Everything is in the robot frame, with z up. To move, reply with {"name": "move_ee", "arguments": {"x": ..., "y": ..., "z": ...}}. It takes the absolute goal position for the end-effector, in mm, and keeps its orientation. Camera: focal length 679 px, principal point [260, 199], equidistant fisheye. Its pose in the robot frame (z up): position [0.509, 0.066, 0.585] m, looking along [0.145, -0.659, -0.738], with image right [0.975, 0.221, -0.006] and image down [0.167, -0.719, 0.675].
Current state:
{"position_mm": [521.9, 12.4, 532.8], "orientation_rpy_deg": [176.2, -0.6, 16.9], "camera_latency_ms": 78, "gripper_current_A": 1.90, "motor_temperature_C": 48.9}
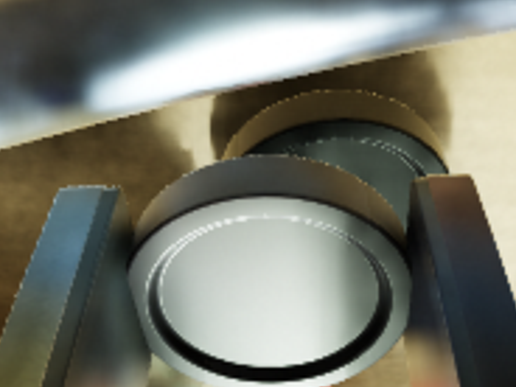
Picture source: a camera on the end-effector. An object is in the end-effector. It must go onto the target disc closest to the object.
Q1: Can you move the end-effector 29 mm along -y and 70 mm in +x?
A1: {"name": "move_ee", "arguments": {"x": 591.9, "y": -16.6, "z": 532.8}}

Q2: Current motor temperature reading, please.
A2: 48.9 C
